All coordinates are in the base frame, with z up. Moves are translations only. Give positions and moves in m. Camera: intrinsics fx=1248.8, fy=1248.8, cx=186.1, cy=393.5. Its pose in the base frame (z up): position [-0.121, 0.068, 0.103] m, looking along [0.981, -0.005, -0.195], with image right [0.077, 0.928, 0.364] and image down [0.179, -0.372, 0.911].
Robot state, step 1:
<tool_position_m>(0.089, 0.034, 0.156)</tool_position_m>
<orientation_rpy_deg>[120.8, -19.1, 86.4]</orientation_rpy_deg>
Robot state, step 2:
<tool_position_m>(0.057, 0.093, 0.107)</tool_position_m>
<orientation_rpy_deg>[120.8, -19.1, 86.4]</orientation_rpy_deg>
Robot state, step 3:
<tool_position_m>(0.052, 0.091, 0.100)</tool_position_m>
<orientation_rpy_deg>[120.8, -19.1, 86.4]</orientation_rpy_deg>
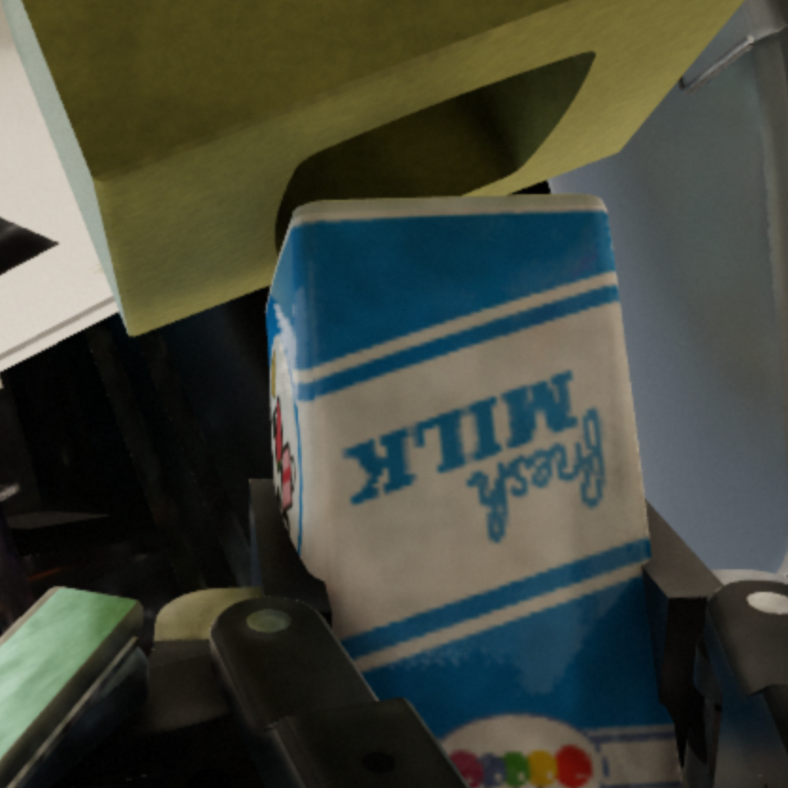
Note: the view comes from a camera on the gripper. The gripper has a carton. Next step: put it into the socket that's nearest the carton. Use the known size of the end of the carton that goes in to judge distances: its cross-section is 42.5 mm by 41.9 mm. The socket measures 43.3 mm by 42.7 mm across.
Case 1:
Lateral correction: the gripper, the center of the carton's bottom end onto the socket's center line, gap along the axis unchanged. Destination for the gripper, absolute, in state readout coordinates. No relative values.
(0.051, 0.096, 0.100)
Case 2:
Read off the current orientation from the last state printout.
[120.8, -19.1, 86.4]
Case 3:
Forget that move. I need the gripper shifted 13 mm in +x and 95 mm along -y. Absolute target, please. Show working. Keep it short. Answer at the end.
Now at (0.052, 0.091, 0.100)
Move by (0.013, -0.095, 0.000)
x: 0.052 + 0.013 = 0.065
y: 0.091 - 0.095 = -0.004
z: 0.100 + 0.000 = 0.100
Final answer: (0.065, -0.004, 0.100)
